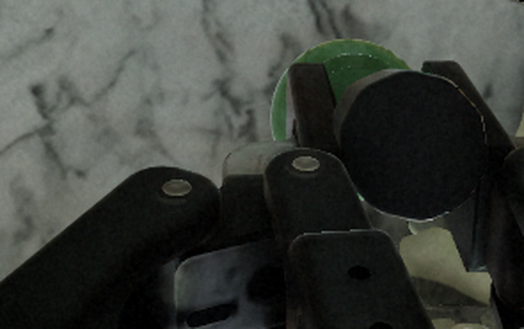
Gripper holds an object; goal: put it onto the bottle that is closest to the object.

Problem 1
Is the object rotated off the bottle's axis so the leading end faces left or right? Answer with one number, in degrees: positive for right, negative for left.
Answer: -7
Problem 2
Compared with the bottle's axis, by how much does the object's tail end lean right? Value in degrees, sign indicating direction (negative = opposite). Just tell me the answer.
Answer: 7
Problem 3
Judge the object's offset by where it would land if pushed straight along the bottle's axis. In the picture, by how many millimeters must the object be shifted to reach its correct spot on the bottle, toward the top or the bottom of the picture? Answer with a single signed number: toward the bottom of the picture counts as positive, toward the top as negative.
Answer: -4 mm
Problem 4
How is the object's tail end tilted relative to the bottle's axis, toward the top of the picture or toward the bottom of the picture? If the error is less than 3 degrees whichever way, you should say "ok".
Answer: Down
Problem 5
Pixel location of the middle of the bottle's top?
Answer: (356, 115)
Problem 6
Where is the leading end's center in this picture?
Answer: (395, 136)
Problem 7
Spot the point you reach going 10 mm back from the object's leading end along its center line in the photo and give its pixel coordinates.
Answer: (407, 143)
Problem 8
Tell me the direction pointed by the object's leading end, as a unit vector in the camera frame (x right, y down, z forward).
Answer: [0.01, 0.11, 0.99]
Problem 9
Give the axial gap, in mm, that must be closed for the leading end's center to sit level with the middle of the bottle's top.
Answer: Unclear from nearly end-on: roughly 21 to 41 mm. A look from the side would settle it.
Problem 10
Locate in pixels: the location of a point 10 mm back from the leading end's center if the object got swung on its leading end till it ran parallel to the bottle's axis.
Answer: (399, 137)
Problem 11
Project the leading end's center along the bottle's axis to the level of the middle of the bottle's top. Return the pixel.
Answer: (384, 134)
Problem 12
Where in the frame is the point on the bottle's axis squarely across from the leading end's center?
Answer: (361, 113)
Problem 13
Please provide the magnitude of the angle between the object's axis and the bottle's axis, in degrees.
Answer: 8
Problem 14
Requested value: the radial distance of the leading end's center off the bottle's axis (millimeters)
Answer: 7
